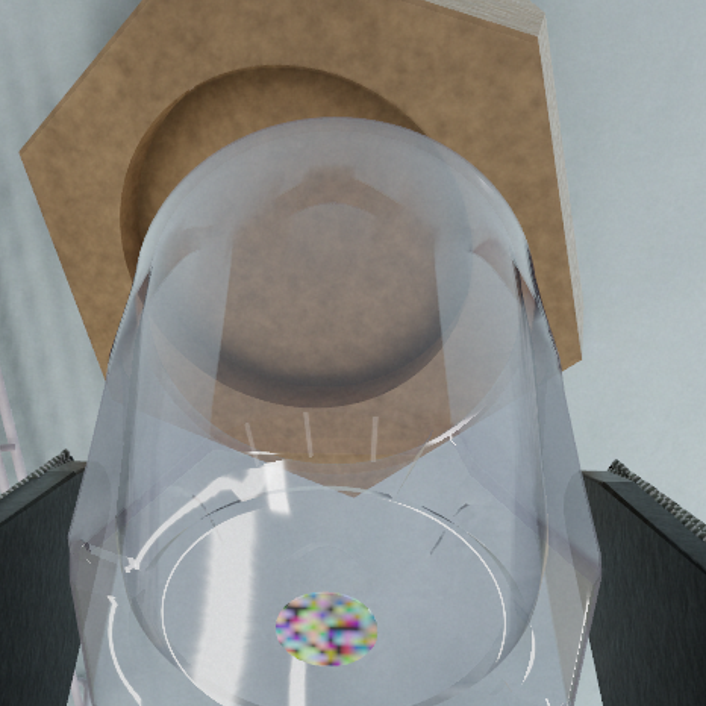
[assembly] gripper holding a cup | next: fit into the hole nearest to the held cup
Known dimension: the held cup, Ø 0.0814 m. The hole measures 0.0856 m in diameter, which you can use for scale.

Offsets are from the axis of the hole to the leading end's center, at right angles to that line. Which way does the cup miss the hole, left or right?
right

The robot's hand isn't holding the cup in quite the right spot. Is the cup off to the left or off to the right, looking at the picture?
It's off to the right.

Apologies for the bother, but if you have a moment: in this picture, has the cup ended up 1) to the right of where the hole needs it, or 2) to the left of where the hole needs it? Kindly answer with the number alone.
1

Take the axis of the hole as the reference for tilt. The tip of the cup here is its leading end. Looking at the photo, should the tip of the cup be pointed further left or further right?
It should be pointed further right.

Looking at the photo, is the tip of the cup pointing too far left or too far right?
It's pointing too far left.
